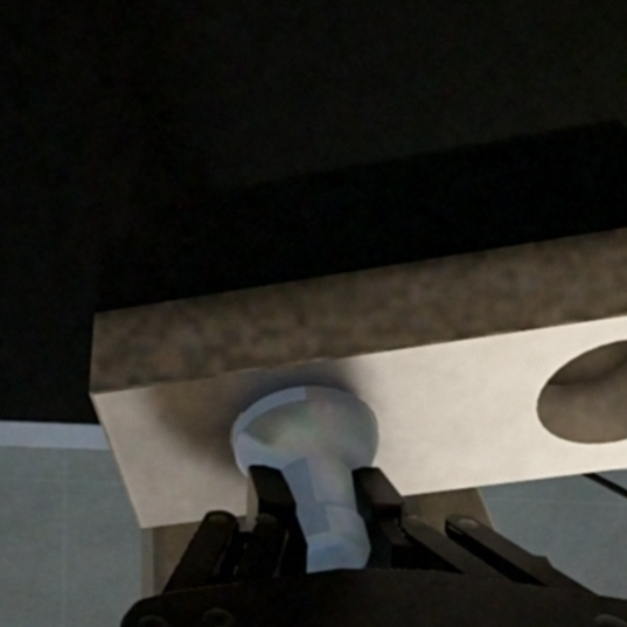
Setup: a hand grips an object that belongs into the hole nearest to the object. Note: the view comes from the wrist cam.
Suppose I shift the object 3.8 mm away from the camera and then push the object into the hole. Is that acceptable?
Yes. It's already straight, so go ahead.

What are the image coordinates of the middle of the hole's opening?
(303, 436)

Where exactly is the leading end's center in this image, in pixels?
(303, 435)

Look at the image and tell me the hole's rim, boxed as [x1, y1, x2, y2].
[229, 385, 378, 482]

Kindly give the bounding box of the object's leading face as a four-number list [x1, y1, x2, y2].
[233, 386, 375, 480]

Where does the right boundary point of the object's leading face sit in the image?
(375, 423)

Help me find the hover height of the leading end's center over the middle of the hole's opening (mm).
2.7 mm

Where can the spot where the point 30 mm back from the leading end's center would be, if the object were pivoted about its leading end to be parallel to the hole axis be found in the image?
(327, 547)

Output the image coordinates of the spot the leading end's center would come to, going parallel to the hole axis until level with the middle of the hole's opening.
(302, 426)
